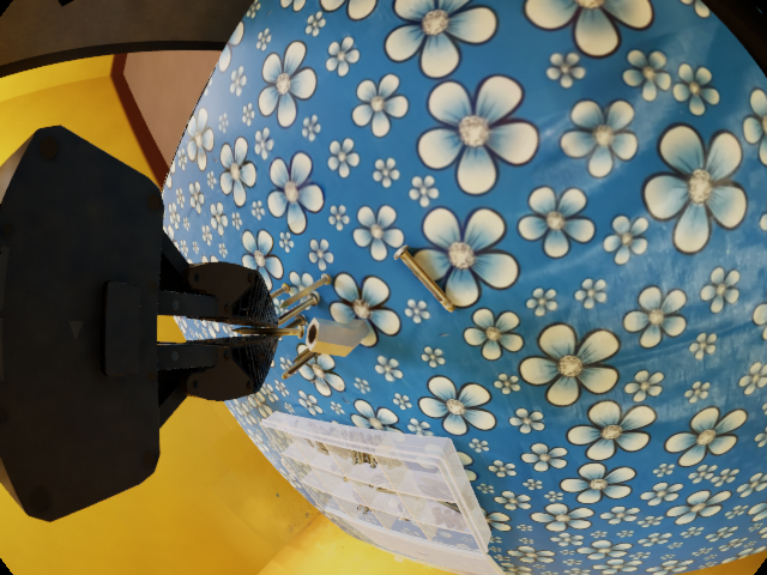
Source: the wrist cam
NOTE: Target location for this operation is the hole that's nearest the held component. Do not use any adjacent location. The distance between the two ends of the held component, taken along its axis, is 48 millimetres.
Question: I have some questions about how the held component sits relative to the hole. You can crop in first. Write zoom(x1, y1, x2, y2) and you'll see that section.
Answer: zoom(250, 270, 370, 390)
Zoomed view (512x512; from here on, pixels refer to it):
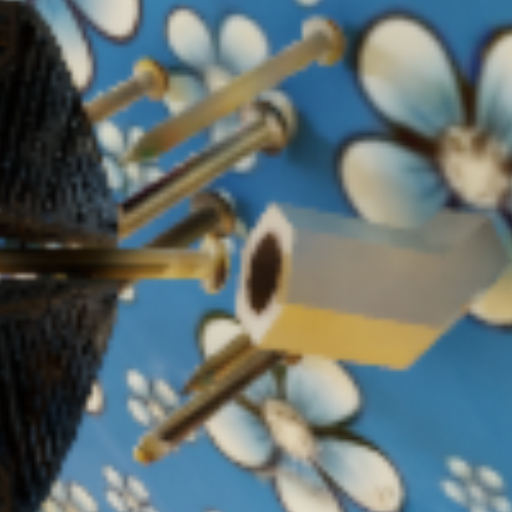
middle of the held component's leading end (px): [225, 264]
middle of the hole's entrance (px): [263, 273]
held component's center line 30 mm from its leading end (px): [38, 260]
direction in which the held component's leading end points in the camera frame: [0.83, 0.07, 0.55]
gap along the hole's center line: 8 mm
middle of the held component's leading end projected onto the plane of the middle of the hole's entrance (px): [271, 273]
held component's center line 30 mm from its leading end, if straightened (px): [41, 228]

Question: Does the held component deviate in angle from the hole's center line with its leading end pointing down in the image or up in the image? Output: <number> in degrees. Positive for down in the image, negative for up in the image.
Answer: -9.4

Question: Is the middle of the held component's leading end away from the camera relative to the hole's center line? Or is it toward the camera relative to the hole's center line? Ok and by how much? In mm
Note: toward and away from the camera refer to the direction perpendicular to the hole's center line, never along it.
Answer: toward, 3 mm
